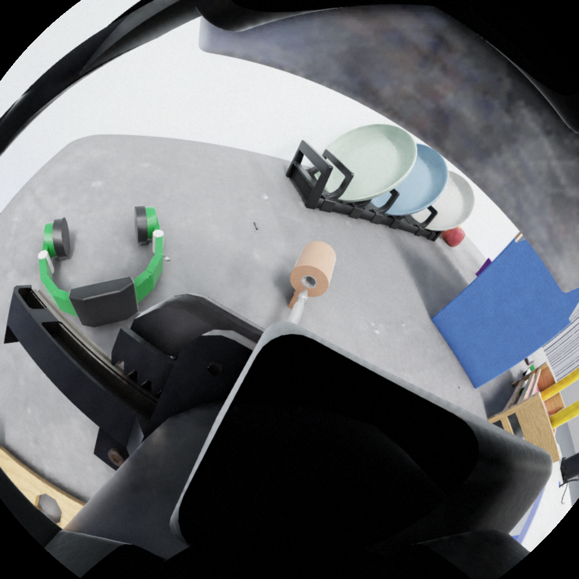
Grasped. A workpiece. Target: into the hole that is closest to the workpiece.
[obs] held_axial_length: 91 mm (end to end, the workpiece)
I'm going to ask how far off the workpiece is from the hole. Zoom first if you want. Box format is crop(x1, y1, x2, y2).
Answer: crop(250, 250, 350, 350)
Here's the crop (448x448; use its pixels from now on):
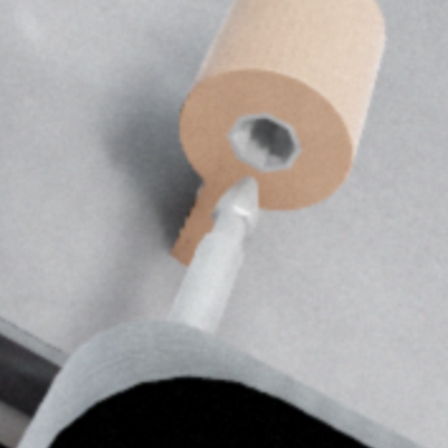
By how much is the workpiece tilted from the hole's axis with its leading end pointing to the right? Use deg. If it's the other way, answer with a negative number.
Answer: 0
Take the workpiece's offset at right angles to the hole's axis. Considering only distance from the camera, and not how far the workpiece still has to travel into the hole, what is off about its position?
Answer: It is too far from the camera
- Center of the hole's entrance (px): (264, 143)
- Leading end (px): (249, 181)
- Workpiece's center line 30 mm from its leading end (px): (199, 304)
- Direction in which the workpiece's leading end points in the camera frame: [0.30, -0.62, 0.72]
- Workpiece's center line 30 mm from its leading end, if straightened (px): (201, 304)
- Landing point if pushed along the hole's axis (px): (259, 152)
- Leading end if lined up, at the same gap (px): (253, 171)
